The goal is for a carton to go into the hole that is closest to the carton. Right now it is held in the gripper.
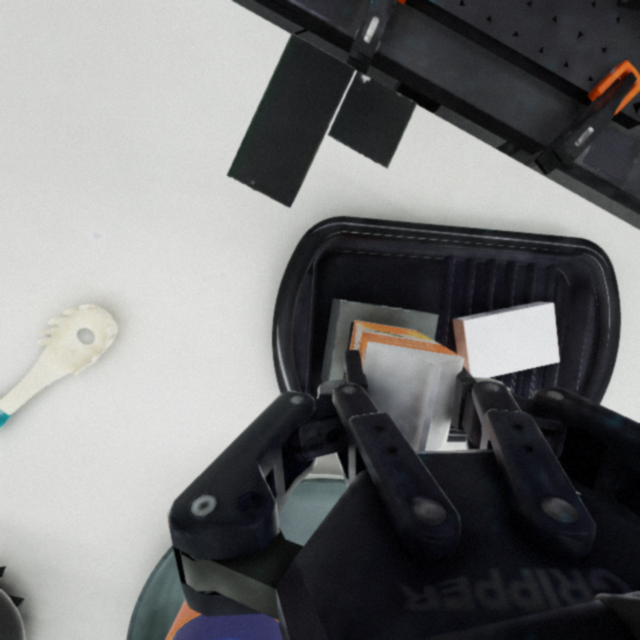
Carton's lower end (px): x=380, y=353
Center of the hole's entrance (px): x=377, y=354
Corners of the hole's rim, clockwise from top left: x=351, y=322, x=411, y=330, x=401, y=386, x=342, y=379
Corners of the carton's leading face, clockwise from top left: x=354, y=319, x=416, y=330, x=405, y=387, x=344, y=376
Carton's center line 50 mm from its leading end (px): x=395, y=374
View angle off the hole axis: 20 degrees
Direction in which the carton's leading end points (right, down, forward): [0.03, -0.11, 0.99]
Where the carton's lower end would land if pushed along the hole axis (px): x=376, y=351
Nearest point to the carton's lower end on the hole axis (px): x=380, y=357
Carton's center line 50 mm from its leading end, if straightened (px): x=409, y=373

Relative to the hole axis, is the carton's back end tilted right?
No

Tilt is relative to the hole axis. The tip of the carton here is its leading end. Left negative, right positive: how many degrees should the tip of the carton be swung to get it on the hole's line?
-8°

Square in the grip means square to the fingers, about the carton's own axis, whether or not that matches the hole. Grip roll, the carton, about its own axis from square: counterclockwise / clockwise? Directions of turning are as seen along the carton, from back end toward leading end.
Clockwise

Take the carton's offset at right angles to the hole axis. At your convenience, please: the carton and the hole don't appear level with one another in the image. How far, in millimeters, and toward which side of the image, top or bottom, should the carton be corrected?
Toward the bottom, 2 mm

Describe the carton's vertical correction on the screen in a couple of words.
Move it down
